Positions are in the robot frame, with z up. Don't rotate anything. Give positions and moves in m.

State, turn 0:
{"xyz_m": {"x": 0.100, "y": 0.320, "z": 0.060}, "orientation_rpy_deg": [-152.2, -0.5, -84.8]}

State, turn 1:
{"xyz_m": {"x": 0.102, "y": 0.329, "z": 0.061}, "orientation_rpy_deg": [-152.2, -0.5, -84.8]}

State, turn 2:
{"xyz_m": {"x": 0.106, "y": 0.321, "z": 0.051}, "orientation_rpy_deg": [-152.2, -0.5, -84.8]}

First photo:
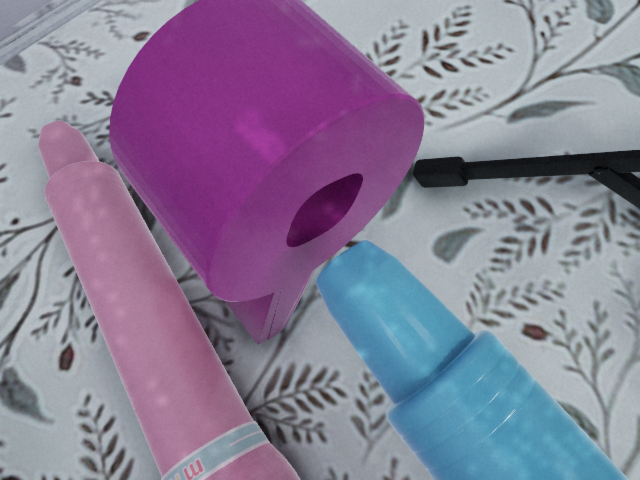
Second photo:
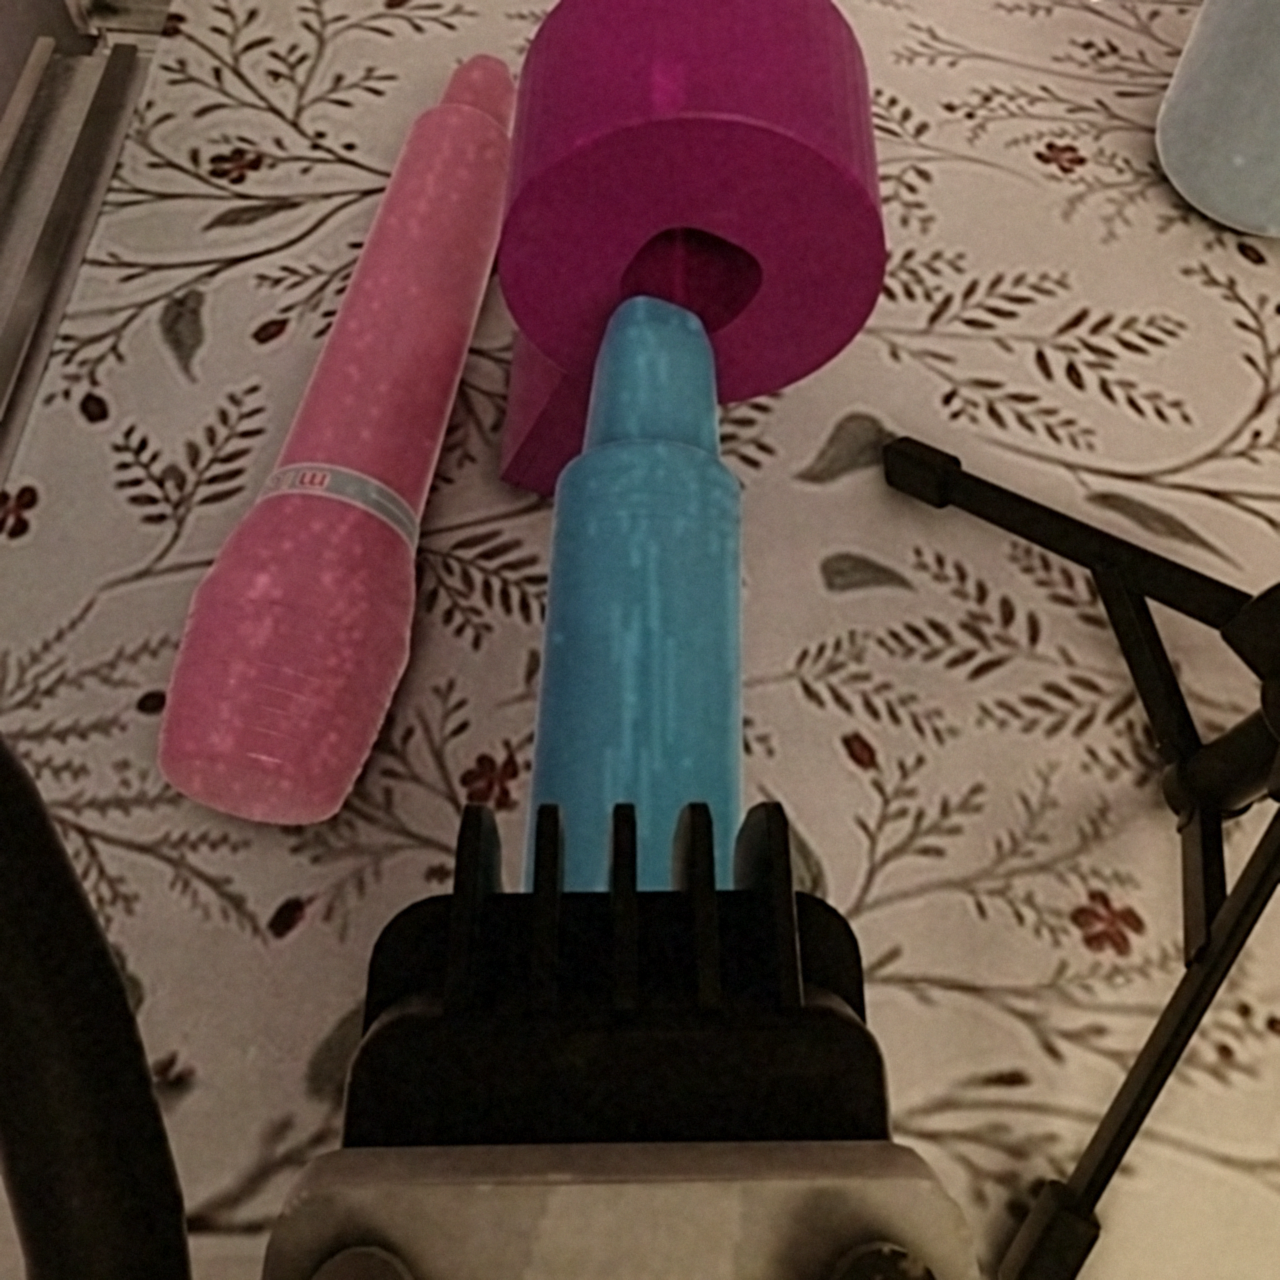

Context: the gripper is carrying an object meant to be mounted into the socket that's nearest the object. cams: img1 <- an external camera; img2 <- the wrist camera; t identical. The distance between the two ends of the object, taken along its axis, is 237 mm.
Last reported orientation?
[-152.2, -0.5, -84.8]
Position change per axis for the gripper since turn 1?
{"x": 0.004, "y": -0.008, "z": -0.010}
